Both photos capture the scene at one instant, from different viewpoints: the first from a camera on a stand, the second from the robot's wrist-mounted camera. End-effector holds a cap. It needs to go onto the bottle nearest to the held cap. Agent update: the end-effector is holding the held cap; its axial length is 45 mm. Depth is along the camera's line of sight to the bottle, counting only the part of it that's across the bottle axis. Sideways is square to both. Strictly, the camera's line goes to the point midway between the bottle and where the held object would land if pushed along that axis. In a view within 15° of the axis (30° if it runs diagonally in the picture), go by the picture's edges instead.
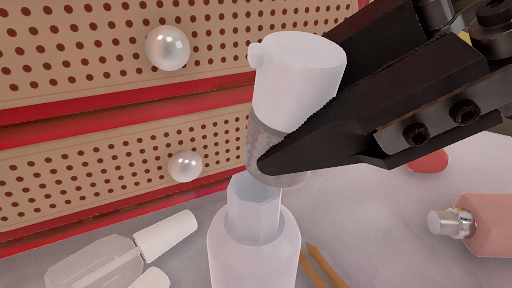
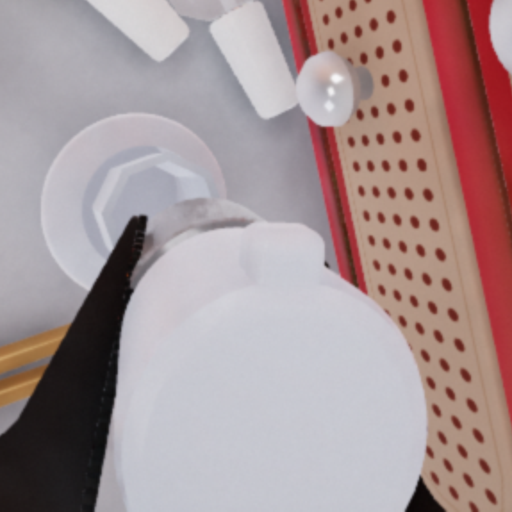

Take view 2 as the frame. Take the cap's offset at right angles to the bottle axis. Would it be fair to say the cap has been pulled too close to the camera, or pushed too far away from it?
pushed

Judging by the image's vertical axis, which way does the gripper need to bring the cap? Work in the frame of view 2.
Up

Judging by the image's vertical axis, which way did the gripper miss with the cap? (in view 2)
Down

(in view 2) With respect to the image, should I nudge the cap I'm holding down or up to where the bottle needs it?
up

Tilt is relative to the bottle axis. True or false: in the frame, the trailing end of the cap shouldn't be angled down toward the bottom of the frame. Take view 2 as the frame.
True

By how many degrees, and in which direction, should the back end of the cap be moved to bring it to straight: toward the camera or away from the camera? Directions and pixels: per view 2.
6°, away from the camera

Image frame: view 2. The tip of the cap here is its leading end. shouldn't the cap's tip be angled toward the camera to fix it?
yes

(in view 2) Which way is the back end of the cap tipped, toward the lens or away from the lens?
Toward the lens
